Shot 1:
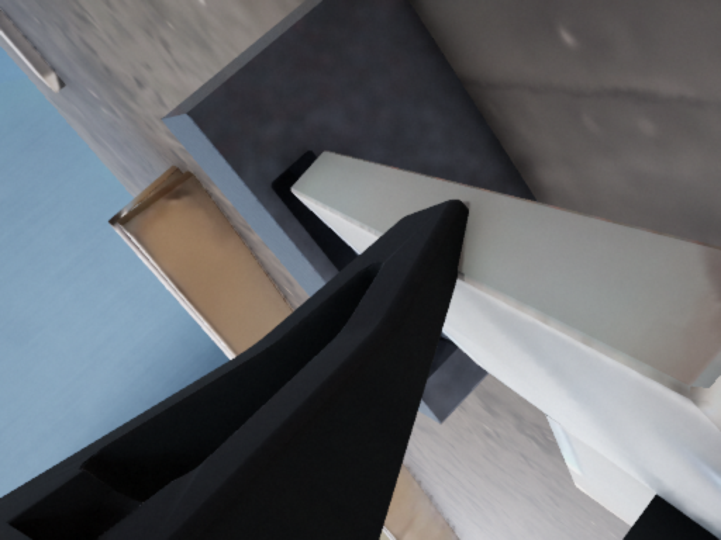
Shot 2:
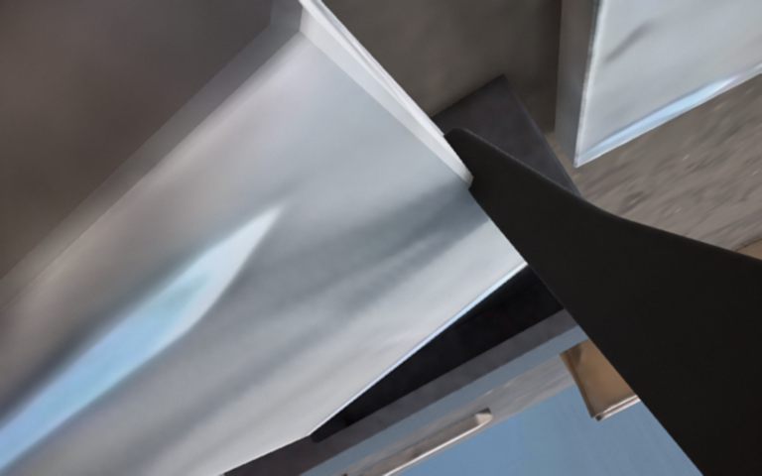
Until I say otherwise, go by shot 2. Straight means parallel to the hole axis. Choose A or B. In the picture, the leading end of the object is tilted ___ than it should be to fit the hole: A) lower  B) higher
B

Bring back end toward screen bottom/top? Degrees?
Toward screen top, 7°

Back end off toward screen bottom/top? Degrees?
Toward screen bottom, 7°

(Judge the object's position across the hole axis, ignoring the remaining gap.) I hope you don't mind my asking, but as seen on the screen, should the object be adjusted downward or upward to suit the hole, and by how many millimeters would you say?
Downward, 4.2 mm

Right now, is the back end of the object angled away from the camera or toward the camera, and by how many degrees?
Toward the camera, 5 degrees

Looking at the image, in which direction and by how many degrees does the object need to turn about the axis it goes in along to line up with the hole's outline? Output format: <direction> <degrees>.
clockwise 8

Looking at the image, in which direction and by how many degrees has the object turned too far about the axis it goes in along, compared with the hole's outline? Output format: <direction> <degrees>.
counterclockwise 8

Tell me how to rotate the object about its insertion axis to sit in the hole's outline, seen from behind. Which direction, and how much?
Clockwise, 8 degrees

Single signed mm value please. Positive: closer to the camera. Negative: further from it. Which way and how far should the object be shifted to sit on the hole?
4.5

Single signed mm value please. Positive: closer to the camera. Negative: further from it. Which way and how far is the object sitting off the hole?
-4.5

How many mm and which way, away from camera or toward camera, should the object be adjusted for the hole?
4.5 mm toward the camera.
